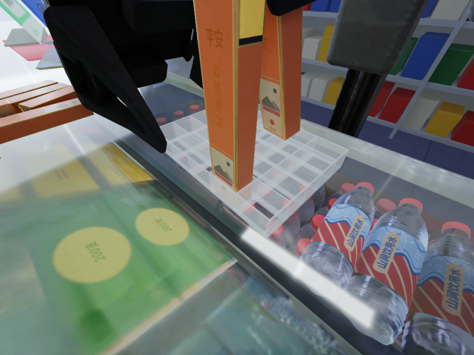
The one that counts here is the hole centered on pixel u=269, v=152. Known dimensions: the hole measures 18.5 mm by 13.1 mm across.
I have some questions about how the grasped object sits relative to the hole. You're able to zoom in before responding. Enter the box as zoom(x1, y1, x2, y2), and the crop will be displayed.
zoom(180, 0, 420, 240)
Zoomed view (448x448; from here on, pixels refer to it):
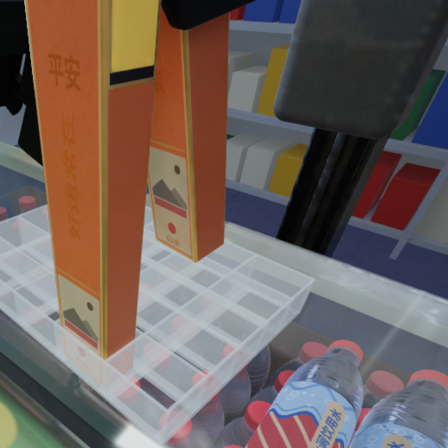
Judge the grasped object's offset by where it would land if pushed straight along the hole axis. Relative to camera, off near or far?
Far
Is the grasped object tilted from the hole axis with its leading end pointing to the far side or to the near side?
Far side
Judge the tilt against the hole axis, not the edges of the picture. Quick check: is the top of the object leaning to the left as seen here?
Yes.
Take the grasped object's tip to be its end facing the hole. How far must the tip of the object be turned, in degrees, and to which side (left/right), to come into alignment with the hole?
11 degrees, left
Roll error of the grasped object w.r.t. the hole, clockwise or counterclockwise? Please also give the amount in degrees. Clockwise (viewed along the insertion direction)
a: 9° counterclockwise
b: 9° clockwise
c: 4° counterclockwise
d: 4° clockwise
b
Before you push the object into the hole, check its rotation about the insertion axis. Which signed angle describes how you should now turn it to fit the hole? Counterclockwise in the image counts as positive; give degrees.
+9°
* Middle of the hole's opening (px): (166, 284)
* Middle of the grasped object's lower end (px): (188, 242)
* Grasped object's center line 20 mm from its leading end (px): (184, 177)
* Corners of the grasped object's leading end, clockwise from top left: (154, 240), (182, 222), (225, 244), (196, 264)
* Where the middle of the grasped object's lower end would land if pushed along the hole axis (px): (183, 271)
